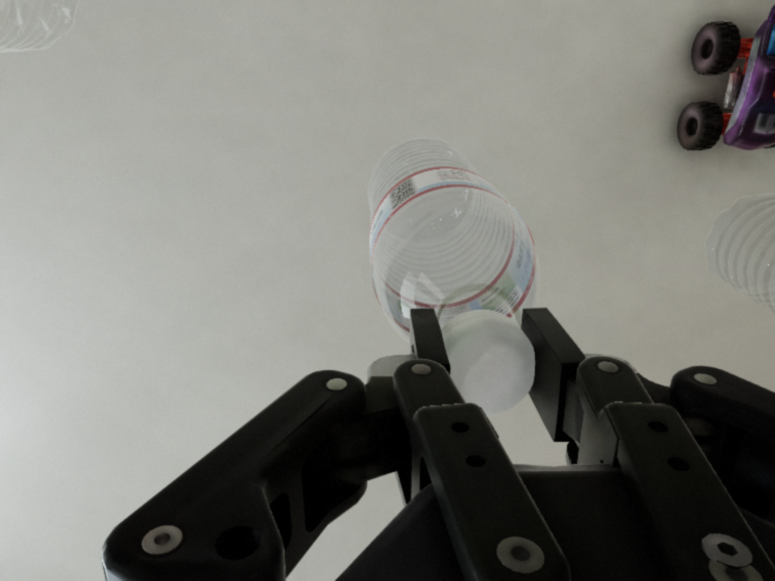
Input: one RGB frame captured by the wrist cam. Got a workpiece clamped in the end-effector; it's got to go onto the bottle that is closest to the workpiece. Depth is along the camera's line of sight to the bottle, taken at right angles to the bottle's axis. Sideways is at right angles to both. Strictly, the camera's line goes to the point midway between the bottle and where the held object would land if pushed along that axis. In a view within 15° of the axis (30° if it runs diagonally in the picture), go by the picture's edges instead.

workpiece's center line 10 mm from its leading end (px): [486, 368]
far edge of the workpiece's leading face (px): [497, 398]
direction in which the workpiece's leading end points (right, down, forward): [-0.03, -0.22, 0.98]
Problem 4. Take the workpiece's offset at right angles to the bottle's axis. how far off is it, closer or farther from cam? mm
farther, 1.7 mm
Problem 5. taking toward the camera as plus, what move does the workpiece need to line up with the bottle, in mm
+1.7 mm
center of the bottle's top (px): [483, 340]
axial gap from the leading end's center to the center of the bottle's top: 4.5 mm
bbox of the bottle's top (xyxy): [446, 306, 521, 374]
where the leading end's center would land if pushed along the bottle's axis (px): [476, 349]
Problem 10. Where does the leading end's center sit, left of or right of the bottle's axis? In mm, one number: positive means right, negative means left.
-3.0
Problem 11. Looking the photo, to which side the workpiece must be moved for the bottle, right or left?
Right
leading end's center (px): [479, 356]
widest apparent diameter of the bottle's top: 77 px
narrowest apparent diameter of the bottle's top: 66 px
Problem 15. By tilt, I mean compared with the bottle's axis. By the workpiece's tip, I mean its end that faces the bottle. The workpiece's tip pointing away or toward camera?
away
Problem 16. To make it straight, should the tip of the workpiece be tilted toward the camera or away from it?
The tip should be tilted 9.7° toward the camera.
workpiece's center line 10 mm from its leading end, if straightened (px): [486, 374]
